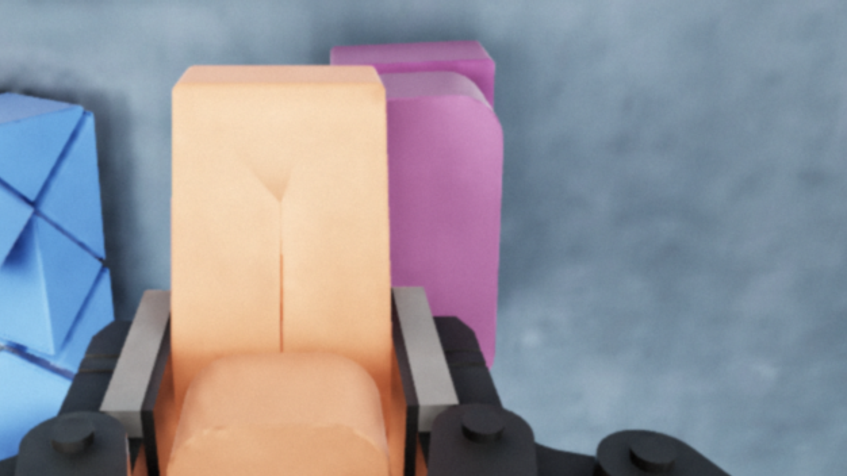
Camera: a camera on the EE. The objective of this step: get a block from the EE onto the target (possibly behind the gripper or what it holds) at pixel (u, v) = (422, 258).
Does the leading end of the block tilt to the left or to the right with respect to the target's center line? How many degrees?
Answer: 2 degrees left
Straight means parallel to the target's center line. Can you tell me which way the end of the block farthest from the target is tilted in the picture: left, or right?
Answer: Right
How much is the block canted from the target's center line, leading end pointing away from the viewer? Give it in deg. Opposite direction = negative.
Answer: 4
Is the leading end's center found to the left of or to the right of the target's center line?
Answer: left
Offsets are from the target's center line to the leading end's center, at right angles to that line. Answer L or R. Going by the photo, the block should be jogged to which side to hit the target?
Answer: R
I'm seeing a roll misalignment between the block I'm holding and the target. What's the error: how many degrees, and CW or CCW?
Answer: 2° CW
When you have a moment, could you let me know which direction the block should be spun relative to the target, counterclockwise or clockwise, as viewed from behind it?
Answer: Counterclockwise
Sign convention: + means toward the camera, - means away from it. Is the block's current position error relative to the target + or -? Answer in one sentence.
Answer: The error is +.
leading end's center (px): (286,248)
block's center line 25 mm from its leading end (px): (282,304)
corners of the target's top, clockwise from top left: (337,100), (508,92), (495,394), (350,400)
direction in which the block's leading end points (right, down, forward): [-0.04, -0.38, 0.92]
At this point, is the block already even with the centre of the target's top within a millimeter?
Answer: no
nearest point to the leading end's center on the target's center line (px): (425,270)
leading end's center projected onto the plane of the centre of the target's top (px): (287,237)
